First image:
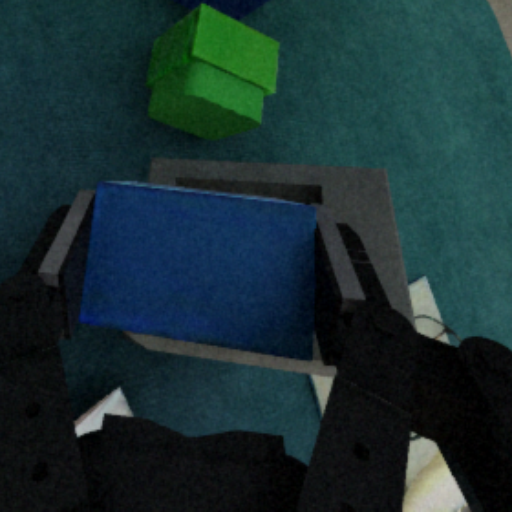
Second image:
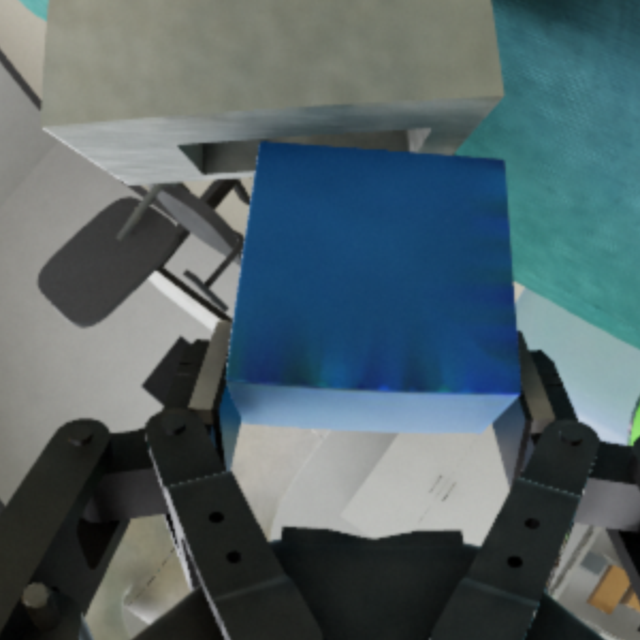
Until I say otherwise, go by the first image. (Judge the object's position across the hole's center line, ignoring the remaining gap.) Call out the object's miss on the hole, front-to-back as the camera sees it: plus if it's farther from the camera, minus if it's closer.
-5.7 mm

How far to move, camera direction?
5.7 mm away from the camera.

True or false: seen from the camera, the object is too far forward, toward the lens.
True

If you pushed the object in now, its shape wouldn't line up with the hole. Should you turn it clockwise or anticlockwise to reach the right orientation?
Turn it anticlockwise.

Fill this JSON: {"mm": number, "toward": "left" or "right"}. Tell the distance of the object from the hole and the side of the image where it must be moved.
{"mm": 21.0, "toward": "right"}

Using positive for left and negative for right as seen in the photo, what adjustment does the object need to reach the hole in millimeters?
-21.0 mm

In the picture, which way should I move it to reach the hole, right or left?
right

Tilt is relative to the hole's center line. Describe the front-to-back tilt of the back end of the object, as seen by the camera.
Leaning toward the camera

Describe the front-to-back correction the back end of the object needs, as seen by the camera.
Leaning away from the camera
